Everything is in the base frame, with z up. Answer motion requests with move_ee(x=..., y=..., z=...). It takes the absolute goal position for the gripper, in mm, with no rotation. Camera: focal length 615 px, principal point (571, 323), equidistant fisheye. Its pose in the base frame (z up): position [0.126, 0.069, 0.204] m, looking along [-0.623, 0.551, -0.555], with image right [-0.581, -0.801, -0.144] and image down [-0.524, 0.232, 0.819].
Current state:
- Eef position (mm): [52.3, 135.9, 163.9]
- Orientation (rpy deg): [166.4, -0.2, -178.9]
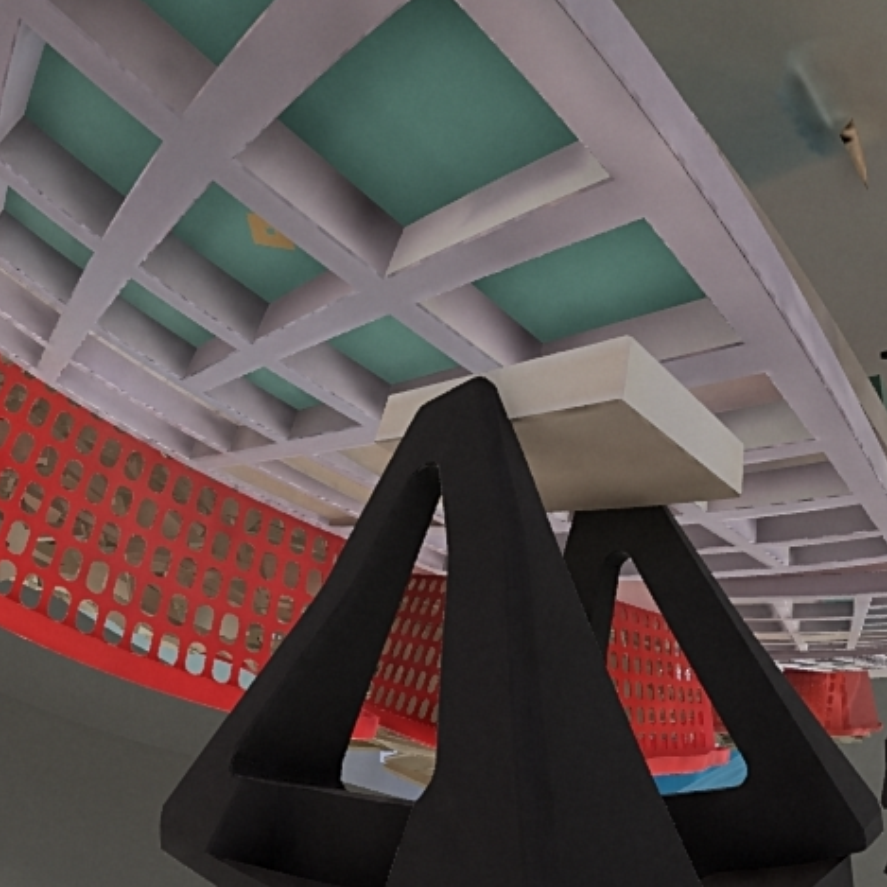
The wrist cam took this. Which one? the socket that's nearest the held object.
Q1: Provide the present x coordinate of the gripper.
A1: 52.3
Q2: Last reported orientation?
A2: [166.4, -0.2, -178.9]
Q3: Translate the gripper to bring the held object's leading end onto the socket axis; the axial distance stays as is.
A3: move_ee(x=46.1, y=141.4, z=163.9)
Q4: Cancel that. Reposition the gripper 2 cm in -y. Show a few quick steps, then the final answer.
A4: Now at [52.3, 135.9, 163.9]
Move by [0.0, -20.0, 0.0]
x: 52.3 + 0.0 = 52.3
y: 135.9 - 20.0 = 115.9
z: 163.9 + 0.0 = 163.9
=> move_ee(x=52.3, y=115.9, z=163.9)
